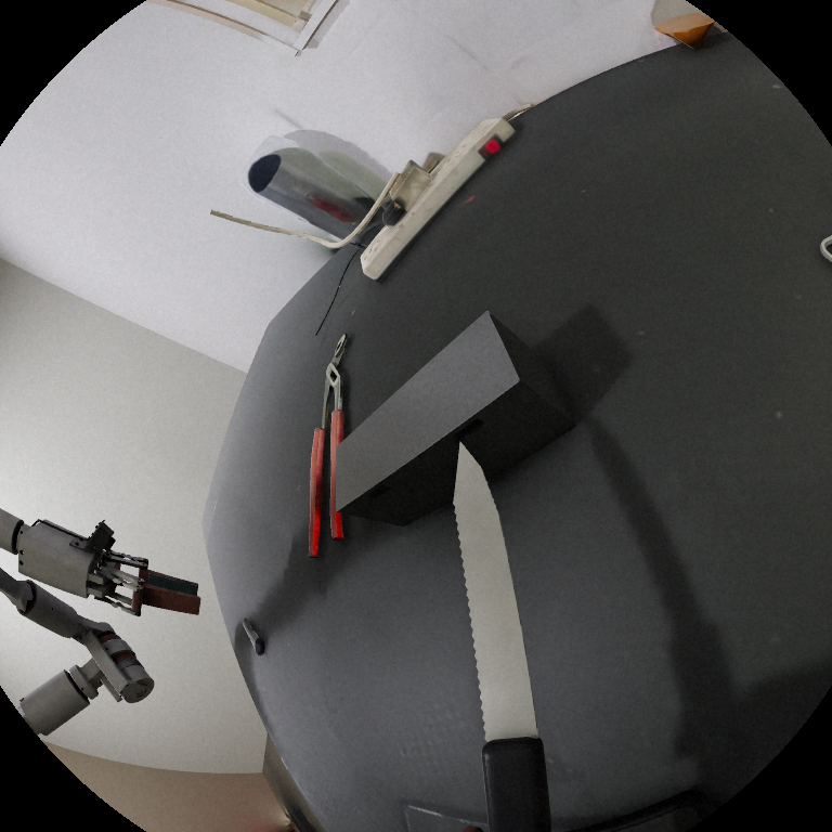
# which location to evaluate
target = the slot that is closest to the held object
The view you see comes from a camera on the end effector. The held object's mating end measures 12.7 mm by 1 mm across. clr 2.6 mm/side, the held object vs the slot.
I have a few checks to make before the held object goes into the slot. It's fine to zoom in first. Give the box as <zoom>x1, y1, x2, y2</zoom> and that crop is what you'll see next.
<zoom>330, 350, 520, 540</zoom>
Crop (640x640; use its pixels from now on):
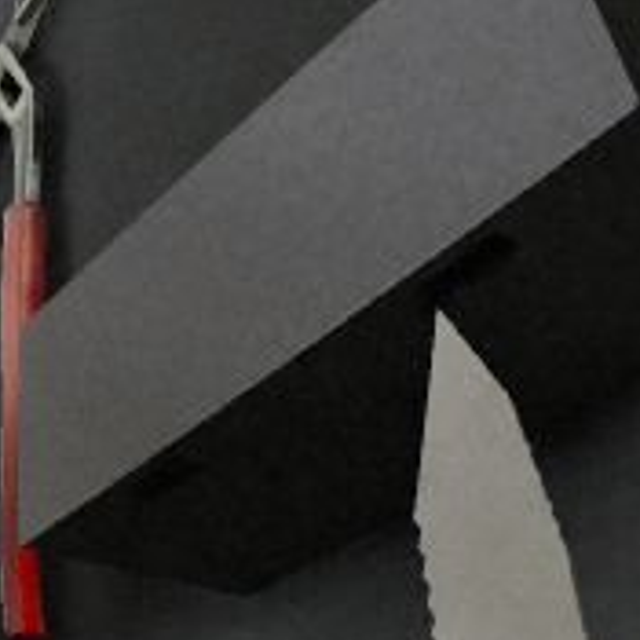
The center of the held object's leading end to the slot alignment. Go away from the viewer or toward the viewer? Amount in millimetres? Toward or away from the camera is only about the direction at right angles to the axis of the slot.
3.7 mm away
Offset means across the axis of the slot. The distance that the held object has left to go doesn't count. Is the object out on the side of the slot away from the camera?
No
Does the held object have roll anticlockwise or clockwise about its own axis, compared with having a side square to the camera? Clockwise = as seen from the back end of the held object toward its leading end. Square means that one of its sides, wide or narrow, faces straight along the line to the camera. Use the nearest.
anticlockwise
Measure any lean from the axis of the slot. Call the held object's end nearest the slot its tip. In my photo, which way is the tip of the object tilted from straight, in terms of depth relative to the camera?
Away from the camera
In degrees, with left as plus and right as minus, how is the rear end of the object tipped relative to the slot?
+2°
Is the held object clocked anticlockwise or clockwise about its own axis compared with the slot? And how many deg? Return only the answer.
15° clockwise
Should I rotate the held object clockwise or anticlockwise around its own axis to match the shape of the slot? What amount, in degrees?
15° anticlockwise
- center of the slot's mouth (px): (458, 278)
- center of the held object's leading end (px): (440, 310)
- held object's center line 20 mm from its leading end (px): (469, 456)
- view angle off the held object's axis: 53°
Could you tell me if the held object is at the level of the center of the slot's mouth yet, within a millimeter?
no
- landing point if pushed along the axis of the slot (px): (430, 268)
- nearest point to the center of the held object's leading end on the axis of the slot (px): (468, 320)
